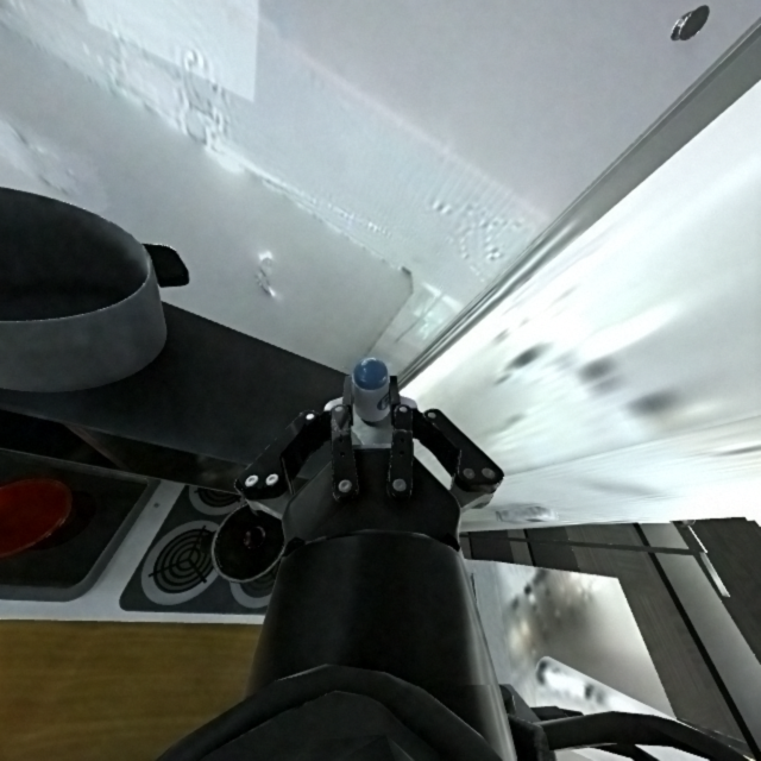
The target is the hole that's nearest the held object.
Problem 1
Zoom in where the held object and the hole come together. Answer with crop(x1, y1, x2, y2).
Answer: crop(310, 330, 450, 470)
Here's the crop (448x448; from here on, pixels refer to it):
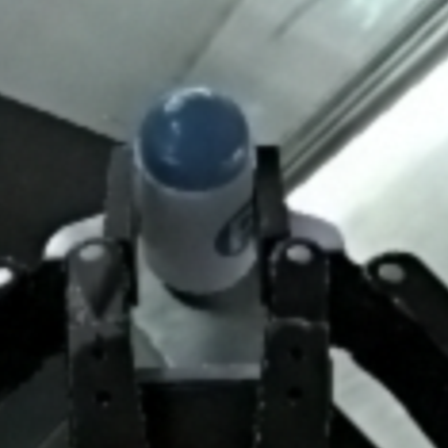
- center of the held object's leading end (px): (199, 243)
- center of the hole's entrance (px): (216, 261)
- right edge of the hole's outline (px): (276, 260)
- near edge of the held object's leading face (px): (199, 295)
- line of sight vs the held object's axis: 32 deg
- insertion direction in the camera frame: [-0.01, 0.69, 0.72]
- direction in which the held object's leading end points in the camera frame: [0.00, 0.62, 0.79]
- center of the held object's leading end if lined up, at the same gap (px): (217, 248)
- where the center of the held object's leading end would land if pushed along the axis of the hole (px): (200, 256)
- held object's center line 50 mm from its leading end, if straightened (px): (197, 119)
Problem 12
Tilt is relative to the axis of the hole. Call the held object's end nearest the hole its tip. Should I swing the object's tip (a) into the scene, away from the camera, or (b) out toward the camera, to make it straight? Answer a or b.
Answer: b
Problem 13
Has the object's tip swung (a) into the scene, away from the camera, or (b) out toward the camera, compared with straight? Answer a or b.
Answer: a
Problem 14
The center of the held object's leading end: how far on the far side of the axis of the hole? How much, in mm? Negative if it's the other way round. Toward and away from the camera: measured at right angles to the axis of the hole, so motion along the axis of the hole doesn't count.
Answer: 1.8
